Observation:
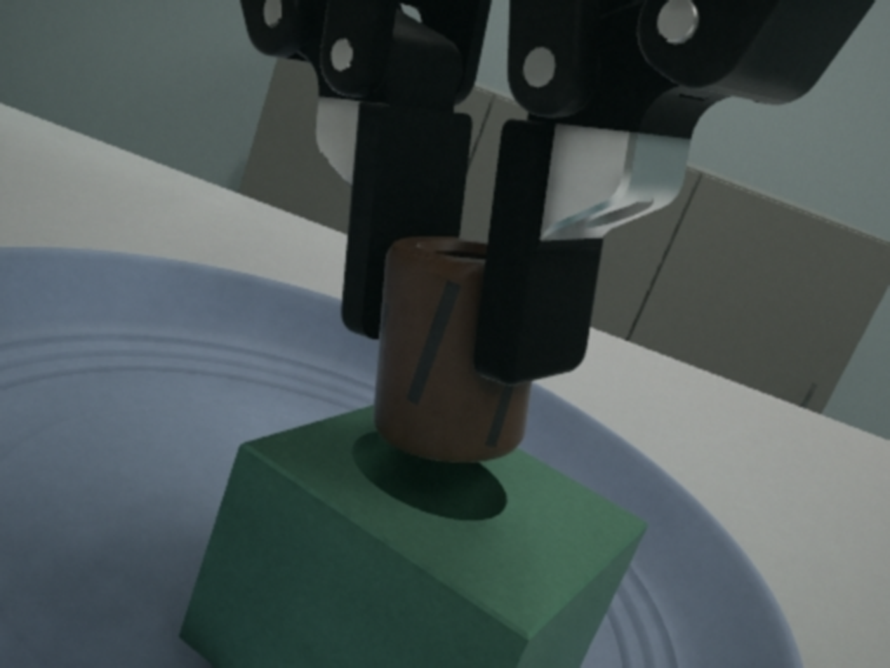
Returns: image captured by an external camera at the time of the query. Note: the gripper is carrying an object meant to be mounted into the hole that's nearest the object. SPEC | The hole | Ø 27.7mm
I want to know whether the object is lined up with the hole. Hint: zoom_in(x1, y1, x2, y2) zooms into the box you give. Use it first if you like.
zoom_in(260, 160, 650, 550)
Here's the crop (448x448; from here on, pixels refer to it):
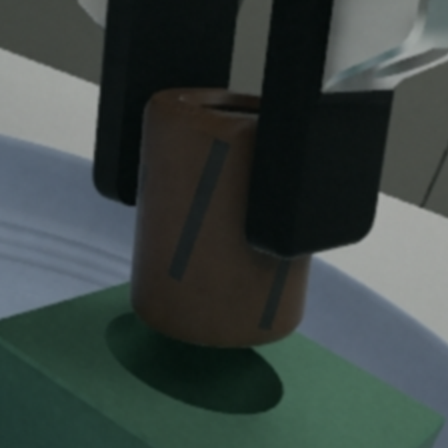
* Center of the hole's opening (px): [195, 359]
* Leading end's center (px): [215, 315]
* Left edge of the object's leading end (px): [131, 303]
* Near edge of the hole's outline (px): [178, 400]
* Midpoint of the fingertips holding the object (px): [226, 218]
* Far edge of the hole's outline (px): [208, 324]
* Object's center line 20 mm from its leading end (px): [229, 183]
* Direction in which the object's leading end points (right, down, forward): [-0.10, 0.96, 0.25]
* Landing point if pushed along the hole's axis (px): [199, 356]
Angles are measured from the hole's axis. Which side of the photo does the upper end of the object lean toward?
The left.
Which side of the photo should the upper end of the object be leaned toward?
The right.
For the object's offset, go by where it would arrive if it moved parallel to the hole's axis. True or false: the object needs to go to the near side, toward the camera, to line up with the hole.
True
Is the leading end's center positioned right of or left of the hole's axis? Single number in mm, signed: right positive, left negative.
0
